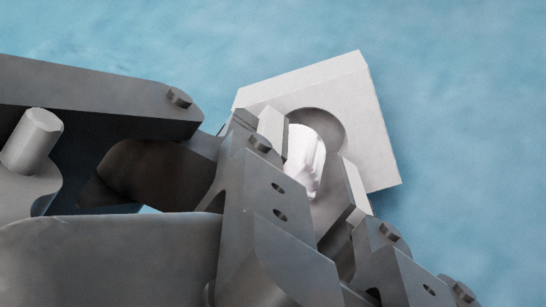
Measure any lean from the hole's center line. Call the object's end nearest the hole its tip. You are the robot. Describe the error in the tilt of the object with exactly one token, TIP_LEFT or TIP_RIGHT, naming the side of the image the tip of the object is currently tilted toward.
TIP_RIGHT
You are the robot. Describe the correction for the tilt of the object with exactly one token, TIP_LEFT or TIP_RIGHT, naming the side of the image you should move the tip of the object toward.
TIP_LEFT
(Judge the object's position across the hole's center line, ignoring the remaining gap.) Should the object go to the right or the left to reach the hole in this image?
The right
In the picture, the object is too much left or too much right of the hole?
Too much left
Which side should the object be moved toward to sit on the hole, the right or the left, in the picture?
right
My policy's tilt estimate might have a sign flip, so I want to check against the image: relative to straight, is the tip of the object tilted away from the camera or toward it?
The tip is tilted toward the camera.
